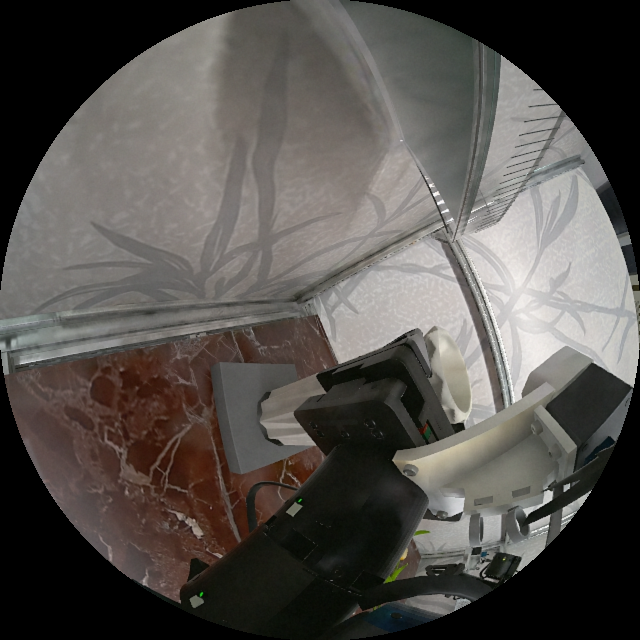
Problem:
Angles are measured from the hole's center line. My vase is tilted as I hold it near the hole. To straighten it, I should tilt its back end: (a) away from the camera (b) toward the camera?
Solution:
a
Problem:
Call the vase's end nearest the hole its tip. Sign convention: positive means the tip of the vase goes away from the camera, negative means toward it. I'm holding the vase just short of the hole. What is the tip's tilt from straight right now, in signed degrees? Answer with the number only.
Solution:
15.1
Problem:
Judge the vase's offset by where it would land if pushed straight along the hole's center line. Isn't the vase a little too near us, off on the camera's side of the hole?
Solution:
Yes
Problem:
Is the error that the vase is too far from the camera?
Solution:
No
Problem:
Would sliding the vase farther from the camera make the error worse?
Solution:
No
